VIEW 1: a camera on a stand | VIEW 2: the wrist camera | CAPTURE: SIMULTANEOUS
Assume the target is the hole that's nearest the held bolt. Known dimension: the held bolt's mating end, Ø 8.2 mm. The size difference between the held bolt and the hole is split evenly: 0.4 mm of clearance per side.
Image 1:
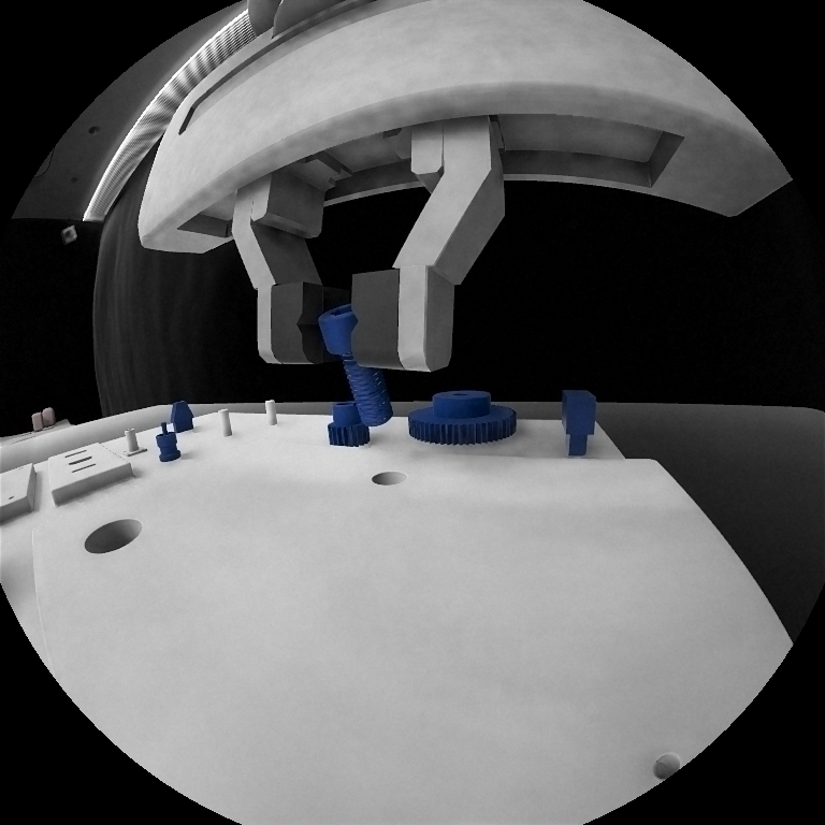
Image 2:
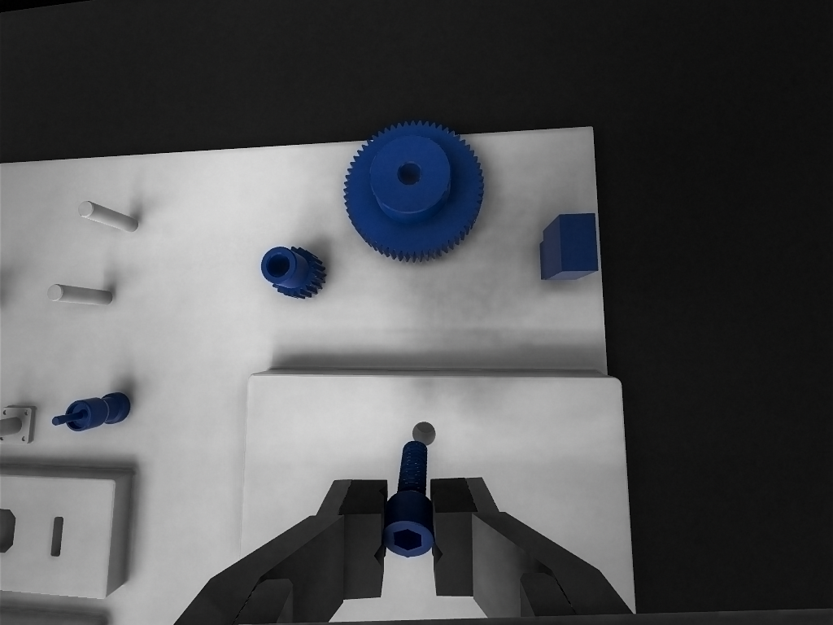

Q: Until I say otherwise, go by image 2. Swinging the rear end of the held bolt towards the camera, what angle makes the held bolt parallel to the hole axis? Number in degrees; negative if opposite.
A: 23

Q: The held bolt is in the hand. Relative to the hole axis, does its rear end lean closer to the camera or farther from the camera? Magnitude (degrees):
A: farther, 23°

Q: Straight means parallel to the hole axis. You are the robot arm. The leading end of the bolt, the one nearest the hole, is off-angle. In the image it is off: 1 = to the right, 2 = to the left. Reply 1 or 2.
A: 2

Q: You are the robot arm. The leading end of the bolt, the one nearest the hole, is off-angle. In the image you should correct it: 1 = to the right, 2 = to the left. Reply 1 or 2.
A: 1

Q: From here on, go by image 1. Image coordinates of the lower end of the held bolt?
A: (377, 417)

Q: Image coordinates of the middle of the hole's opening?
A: (389, 477)

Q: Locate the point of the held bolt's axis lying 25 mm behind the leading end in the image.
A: (349, 321)

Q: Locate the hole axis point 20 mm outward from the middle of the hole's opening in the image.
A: (383, 401)

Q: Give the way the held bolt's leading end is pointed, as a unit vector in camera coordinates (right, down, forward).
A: [0.19, 0.83, 0.53]

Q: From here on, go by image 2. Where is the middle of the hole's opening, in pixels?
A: (424, 433)

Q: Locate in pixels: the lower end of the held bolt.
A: (415, 449)

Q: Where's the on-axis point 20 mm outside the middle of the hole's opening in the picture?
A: (420, 455)

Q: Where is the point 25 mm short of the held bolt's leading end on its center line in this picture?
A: (408, 527)

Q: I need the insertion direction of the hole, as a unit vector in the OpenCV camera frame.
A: [0.08, 0.08, 0.99]

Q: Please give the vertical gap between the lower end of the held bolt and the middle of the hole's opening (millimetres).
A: 16 mm

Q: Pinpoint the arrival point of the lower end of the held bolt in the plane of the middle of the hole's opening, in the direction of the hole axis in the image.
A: (418, 432)

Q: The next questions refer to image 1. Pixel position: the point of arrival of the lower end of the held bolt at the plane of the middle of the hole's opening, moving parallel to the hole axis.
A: (383, 476)

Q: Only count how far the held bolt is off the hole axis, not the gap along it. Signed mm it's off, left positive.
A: 2 mm

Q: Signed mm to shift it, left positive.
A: -2 mm
